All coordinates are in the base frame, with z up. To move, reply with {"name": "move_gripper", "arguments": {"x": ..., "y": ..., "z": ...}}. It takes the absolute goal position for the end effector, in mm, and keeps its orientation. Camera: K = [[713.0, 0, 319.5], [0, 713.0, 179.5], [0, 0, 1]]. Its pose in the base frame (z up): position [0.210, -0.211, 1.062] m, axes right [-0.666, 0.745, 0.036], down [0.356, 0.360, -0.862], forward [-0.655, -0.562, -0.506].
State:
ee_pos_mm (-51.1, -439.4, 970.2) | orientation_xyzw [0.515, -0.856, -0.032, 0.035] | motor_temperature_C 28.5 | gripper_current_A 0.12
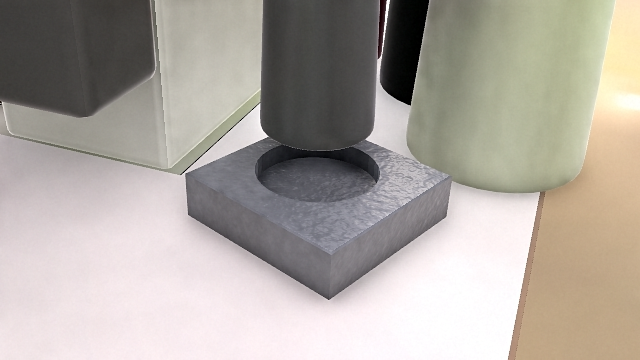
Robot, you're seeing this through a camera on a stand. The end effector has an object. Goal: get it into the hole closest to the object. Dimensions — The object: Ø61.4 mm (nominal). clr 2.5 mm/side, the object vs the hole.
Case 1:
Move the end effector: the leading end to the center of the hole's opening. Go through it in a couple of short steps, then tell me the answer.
Now at (-51.1, -439.4, 970.2)
Move by (13.0, 12.8, -17.0)
x: -51.1 + 13.0 = -38.1
y: -439.4 + 12.8 = -426.6
z: 970.2 - 17.0 = 953.2
Final answer: {"name": "move_gripper", "arguments": {"x": -38.1, "y": -426.6, "z": 953.2}}
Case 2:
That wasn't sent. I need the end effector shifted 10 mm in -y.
{"name": "move_gripper", "arguments": {"x": -51.1, "y": -449.4, "z": 970.2}}
